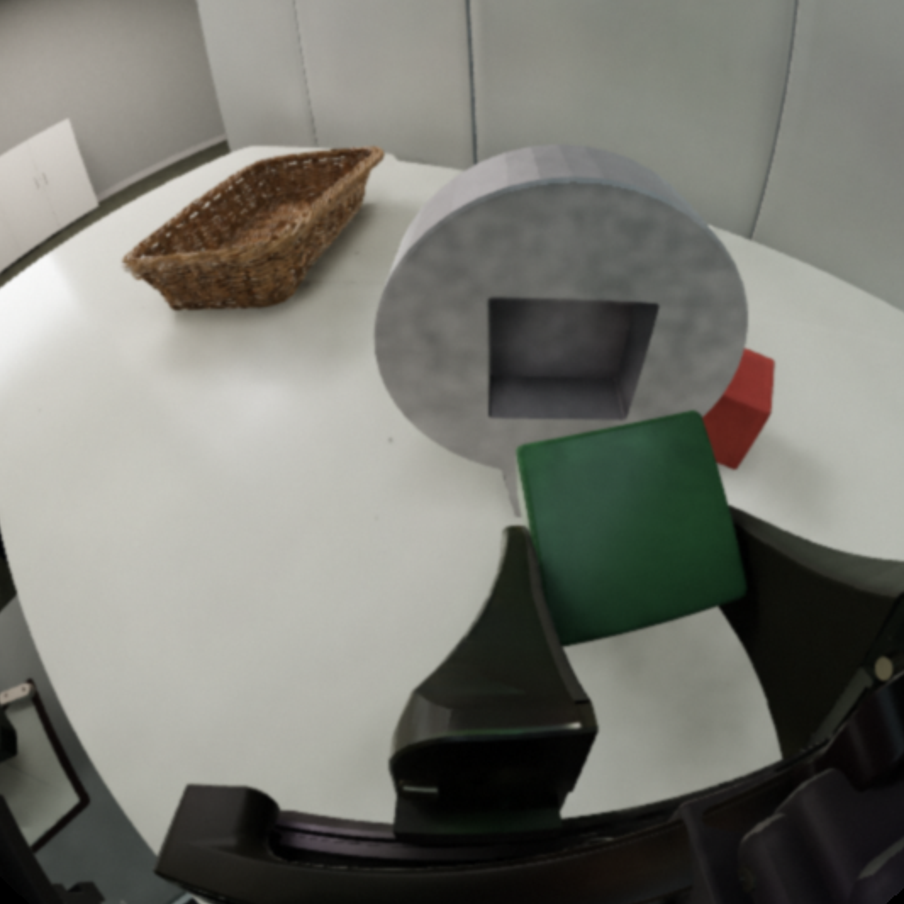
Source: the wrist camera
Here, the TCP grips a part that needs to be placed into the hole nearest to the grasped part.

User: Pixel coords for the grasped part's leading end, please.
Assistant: (597, 455)
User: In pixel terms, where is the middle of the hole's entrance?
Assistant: (567, 366)
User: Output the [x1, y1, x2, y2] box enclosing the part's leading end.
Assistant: [514, 407, 700, 489]
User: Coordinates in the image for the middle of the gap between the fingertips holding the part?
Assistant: (620, 545)
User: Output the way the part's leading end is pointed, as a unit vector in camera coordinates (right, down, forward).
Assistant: [-0.14, -0.90, 0.42]
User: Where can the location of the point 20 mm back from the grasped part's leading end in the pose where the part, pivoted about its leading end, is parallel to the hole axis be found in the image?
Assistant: (605, 513)
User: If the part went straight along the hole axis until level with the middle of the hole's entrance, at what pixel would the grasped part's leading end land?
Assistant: (585, 381)
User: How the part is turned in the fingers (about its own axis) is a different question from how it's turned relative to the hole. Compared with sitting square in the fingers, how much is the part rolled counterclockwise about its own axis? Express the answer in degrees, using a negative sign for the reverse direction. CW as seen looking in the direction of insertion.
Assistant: +7
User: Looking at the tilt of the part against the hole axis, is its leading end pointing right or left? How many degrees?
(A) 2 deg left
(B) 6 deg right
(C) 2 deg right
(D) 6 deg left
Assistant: D
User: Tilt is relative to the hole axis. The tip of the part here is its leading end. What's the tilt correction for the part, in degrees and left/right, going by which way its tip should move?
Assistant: 6° right
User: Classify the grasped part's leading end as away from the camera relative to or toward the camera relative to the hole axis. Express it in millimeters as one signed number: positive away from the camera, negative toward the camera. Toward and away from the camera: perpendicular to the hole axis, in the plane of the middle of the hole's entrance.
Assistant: +8.3
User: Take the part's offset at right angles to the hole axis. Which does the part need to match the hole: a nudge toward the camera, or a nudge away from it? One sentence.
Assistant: It needs a nudge toward the camera.
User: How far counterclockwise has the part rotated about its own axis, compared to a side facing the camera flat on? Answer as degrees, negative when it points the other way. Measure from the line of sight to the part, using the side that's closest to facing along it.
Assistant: -13
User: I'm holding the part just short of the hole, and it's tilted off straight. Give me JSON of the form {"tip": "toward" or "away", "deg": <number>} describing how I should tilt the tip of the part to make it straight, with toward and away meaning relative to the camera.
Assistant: {"tip": "away", "deg": 21}
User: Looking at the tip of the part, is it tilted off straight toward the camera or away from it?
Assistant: Toward
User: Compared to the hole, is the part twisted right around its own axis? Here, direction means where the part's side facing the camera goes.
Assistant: no
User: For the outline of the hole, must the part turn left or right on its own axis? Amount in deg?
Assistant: 5 deg right
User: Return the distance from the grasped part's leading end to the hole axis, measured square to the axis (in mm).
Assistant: 9.8
